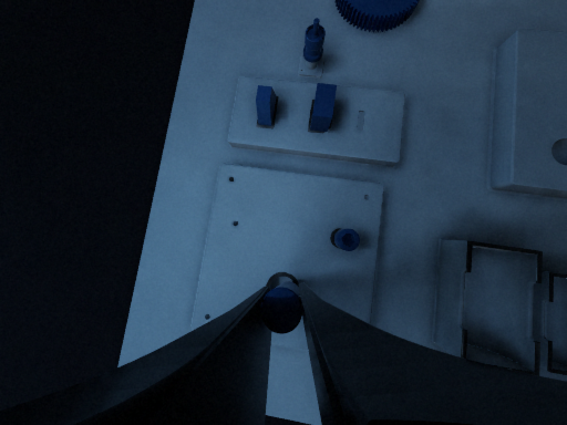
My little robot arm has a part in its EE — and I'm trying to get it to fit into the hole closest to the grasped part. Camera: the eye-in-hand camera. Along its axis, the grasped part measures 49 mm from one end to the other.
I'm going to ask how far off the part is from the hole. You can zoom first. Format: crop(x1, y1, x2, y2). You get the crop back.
crop(220, 250, 370, 400)
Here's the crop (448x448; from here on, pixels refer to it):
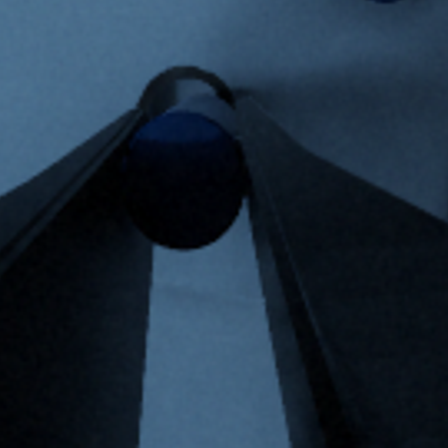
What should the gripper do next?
Swing the part's rear end 3.3° right and 11.8° away from the camera, pivoting on its leading end. Move the part 3.7 mm left and 1.7 mm toward the camera. Then guide it straight in.
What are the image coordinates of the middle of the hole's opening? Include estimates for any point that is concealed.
(187, 120)
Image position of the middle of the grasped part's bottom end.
(203, 134)
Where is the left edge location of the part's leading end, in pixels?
(166, 129)
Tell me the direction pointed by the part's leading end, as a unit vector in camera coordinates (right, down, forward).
[0.08, 0.30, 0.95]
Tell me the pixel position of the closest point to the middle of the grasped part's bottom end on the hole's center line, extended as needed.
(186, 123)
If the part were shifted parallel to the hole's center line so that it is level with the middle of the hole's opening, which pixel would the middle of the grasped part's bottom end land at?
(204, 130)
